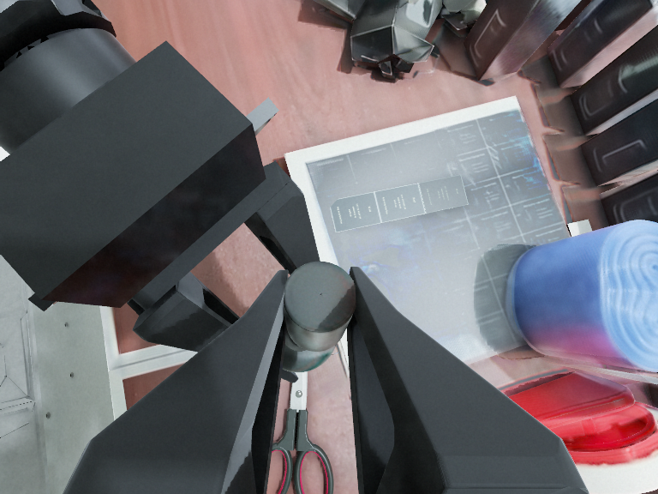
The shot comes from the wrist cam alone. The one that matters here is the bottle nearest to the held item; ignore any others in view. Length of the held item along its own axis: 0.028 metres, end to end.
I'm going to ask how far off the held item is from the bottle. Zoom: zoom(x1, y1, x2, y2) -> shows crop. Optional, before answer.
zoom(270, 290, 370, 390)
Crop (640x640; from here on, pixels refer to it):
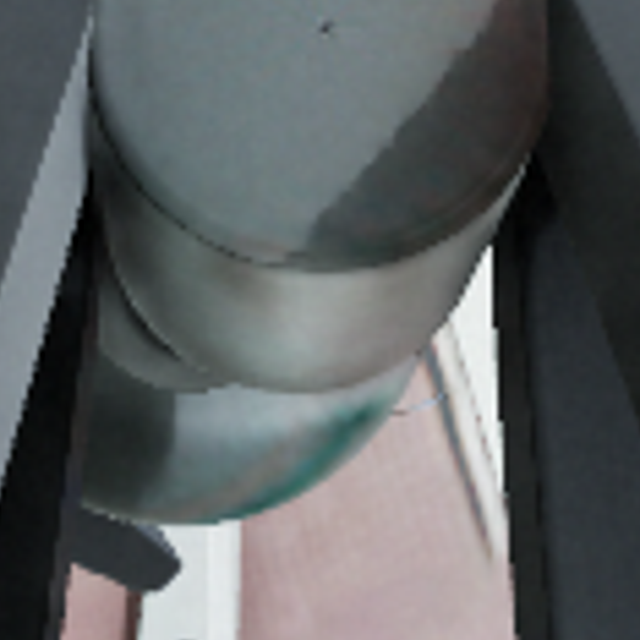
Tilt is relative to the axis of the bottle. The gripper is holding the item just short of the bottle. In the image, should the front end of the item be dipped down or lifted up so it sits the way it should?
up
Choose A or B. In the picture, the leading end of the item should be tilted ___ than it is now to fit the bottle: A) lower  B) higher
B
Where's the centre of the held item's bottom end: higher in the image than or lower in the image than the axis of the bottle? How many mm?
higher, 4 mm
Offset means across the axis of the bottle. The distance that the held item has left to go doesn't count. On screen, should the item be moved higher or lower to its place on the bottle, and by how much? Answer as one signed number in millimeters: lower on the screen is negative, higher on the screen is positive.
-4 mm
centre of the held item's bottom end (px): x=296, y=201
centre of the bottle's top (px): x=198, y=281
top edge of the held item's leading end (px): x=295, y=19
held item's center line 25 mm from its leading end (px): x=319, y=52
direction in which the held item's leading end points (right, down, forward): [-0.07, 0.45, 0.89]
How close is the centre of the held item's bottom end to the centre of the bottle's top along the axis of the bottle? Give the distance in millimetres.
Hard to tell when looking along the axis: probably 0 to 14 mm. A look from the side would settle it.
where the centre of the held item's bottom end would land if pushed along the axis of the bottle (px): x=291, y=199
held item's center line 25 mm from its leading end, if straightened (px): x=325, y=210
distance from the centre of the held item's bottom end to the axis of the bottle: 7 mm
